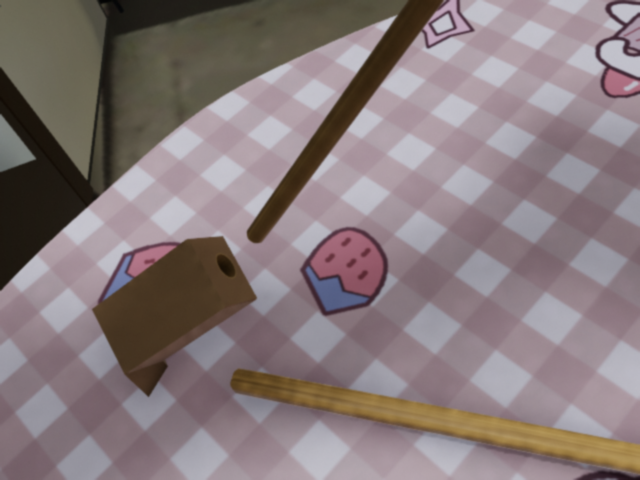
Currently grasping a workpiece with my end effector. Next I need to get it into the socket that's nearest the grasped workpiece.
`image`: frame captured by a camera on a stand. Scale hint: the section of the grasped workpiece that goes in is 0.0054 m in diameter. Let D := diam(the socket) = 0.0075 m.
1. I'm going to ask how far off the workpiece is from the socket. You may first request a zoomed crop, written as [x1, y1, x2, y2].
[140, 150, 350, 360]
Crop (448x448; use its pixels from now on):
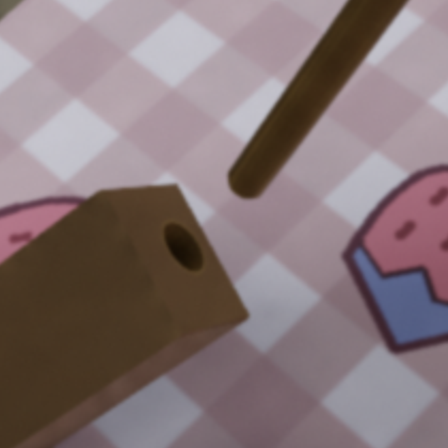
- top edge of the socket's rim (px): (167, 223)

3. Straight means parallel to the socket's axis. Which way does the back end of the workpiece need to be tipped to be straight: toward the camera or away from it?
The back end needs to be tipped away from the camera.

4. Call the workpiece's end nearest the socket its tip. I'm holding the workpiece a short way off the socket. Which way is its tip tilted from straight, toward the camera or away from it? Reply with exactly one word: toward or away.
away
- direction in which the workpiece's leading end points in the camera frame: [-0.54, 0.68, 0.50]
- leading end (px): (241, 188)
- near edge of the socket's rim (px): (172, 255)
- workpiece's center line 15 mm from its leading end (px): (303, 102)
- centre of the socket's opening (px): (183, 246)
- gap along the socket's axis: 15.1 mm
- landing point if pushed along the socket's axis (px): (153, 250)

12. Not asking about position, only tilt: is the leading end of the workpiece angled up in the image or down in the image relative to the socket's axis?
down

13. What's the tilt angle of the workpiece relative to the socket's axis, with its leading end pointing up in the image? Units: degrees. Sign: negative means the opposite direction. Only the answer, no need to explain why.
-16

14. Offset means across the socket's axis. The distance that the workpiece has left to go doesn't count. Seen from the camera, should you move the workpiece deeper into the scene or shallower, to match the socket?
Deeper

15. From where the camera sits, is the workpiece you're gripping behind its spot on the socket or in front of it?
In front
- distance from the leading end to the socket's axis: 7.2 mm
